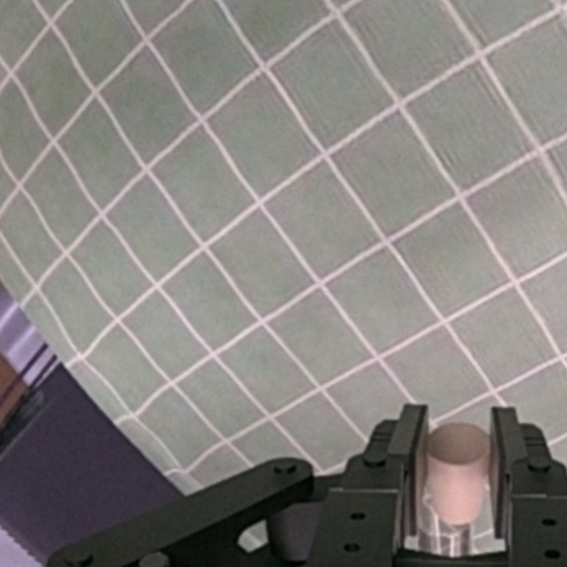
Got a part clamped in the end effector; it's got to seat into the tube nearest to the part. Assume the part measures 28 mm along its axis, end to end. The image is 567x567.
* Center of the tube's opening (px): (444, 512)
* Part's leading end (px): (457, 507)
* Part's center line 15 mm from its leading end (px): (458, 474)
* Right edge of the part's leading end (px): (482, 506)
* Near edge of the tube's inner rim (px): (444, 532)
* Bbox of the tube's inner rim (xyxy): [417, 493, 470, 532]
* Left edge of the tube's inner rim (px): (417, 512)
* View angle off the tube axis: 41 deg
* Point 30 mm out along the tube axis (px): (442, 444)
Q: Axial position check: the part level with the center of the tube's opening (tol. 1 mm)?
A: No
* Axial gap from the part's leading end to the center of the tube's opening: 5 mm
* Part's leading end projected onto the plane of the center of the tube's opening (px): (457, 516)
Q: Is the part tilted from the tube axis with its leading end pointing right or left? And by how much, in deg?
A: Left, 1 deg
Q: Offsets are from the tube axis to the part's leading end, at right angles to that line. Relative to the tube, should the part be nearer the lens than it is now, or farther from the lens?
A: Farther
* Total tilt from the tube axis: 1 deg
